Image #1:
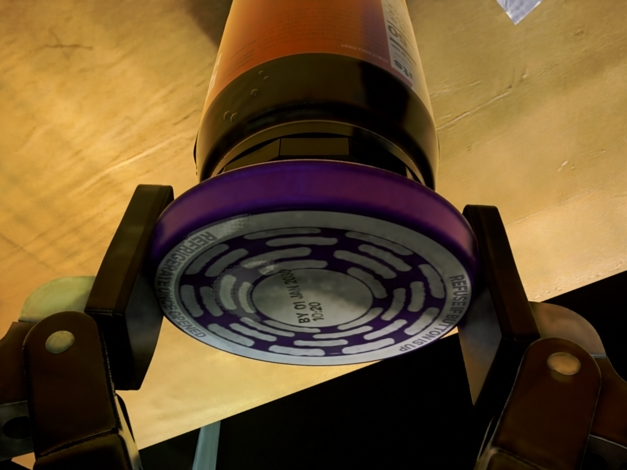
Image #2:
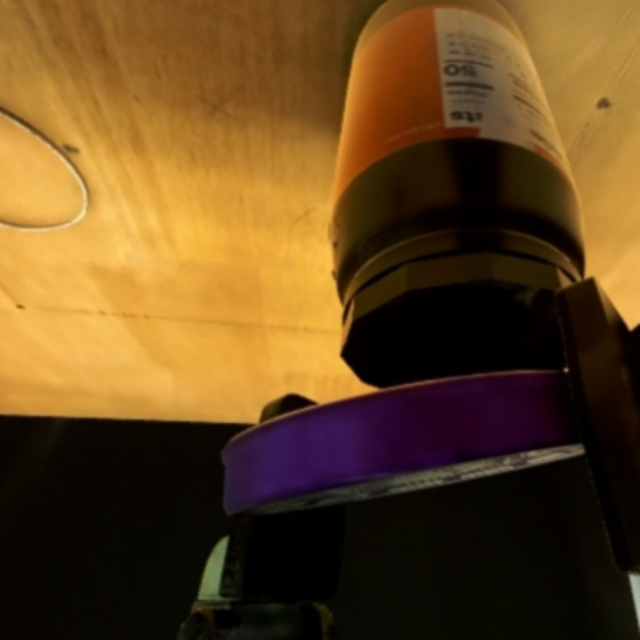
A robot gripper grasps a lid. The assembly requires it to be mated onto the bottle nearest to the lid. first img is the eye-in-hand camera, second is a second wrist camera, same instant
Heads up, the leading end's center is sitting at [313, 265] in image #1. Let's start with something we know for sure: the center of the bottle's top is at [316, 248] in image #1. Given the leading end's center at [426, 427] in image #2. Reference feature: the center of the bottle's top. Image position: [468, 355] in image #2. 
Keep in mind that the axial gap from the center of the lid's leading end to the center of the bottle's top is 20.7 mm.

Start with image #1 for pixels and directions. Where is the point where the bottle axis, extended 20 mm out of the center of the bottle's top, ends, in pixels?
[316, 310]
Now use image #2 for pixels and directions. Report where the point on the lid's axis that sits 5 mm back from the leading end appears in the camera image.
[430, 455]
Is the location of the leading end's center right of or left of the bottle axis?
left
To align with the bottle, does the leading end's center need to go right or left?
right
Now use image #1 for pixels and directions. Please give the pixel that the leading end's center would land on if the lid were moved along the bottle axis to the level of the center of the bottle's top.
[313, 201]
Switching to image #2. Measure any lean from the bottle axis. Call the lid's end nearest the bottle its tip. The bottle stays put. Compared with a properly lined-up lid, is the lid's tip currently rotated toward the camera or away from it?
The tip is rotated 10° toward the camera.
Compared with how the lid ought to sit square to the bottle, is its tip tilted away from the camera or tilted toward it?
Toward it
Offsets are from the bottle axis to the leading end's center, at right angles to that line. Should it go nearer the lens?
No
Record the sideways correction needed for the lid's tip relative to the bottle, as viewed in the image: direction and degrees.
Right, 6°
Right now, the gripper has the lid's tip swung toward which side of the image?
Left
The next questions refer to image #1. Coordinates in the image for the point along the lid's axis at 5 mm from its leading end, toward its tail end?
[312, 286]
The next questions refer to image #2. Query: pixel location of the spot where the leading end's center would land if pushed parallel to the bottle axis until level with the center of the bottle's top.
[422, 332]
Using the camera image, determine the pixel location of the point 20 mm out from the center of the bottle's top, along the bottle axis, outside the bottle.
[476, 439]
